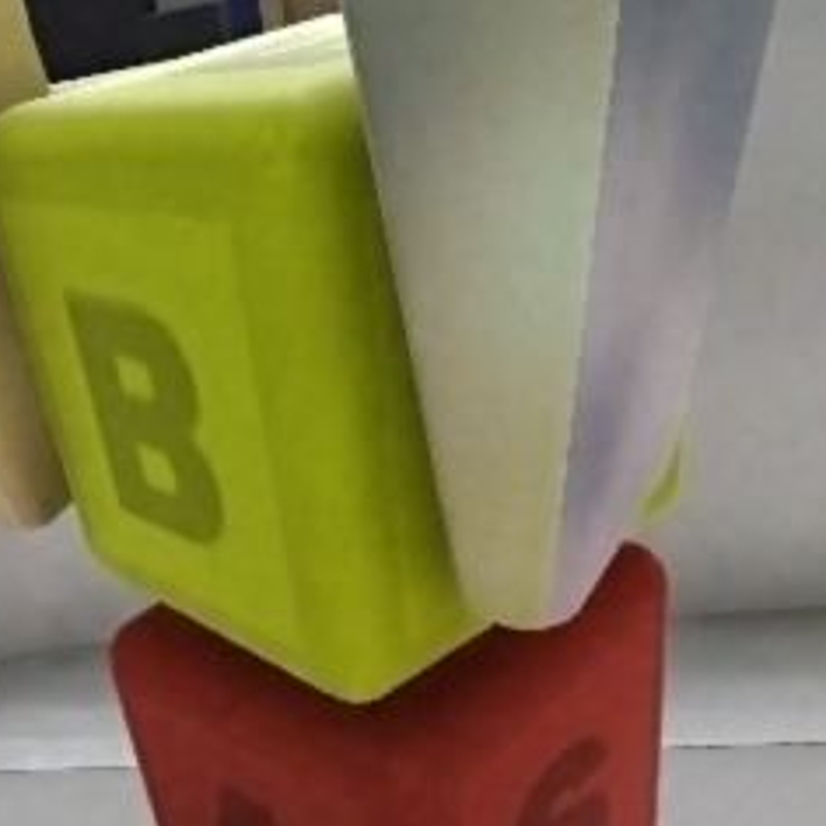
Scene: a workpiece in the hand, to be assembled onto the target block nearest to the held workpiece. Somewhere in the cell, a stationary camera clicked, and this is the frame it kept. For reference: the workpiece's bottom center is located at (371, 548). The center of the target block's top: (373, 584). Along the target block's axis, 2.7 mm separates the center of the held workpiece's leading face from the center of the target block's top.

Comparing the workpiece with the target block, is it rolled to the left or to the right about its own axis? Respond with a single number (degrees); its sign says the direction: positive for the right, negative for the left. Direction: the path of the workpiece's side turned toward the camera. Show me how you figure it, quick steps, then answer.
Across its bottom, its midline runs from (207, 641) to (512, 468)
Matched to the target block, that would run from (223, 649) to (494, 464)
So it's rolled about 6° to the left
Answer: -6
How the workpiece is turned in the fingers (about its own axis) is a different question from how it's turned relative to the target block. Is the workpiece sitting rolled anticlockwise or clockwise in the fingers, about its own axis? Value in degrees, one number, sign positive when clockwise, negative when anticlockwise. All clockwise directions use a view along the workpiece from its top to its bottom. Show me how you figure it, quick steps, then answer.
Across its bottom, its midline runs from (207, 641) to (512, 468)
Square in the fingers, that would run from (251, 658) to (468, 459)
So it's rolled about 16° clockwise
Answer: +16
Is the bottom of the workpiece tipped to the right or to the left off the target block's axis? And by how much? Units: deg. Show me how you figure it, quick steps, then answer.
Bottom at (371, 548)
30 mm back along its center line: (321, 126)
If it were straight, that would be at (318, 124)
The difference has a component of 2.5 px to the right
At about 16.08 px/mm, that's 2.5 / 16.08 = 0.2 mm
Its top leans asin(0.2 / 30) = 0° that way
Answer: 0°
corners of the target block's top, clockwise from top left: (98, 627), (354, 473), (668, 538), (404, 757)
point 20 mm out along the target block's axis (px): (341, 331)
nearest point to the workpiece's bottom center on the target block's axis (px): (370, 554)
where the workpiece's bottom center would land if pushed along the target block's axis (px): (375, 578)
